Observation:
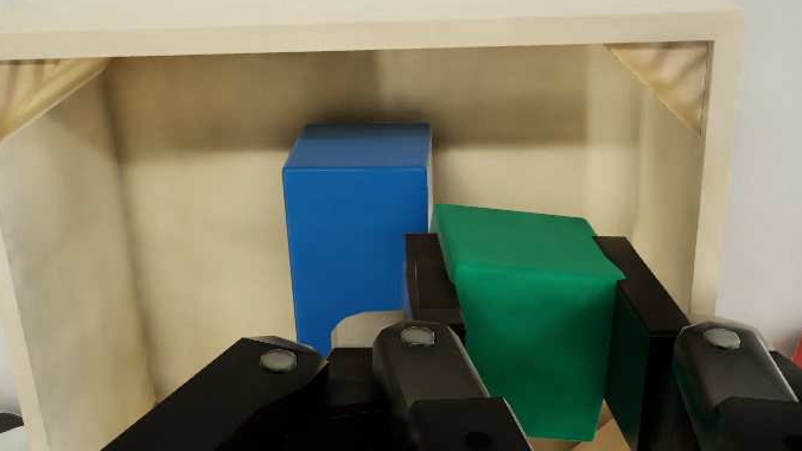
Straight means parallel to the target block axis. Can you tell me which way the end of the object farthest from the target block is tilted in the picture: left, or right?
Right

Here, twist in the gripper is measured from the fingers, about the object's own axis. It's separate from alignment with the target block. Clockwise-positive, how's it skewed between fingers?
+6.1°

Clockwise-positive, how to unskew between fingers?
-6.1°

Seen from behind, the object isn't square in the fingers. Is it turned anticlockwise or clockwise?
clockwise

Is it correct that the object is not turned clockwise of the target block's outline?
No

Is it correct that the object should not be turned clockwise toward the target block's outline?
Yes

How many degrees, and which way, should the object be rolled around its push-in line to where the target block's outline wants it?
10.1° counterclockwise.

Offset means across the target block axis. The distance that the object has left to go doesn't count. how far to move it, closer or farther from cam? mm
farther, 15 mm

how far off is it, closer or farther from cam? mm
closer, 15 mm

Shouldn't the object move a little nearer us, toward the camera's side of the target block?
No

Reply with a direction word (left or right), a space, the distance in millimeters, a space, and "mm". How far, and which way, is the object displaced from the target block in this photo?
right 27 mm

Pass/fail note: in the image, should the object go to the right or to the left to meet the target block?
To the left

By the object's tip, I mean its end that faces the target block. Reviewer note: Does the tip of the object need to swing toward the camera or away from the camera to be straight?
The tip needs to swing 4.4° toward the camera.
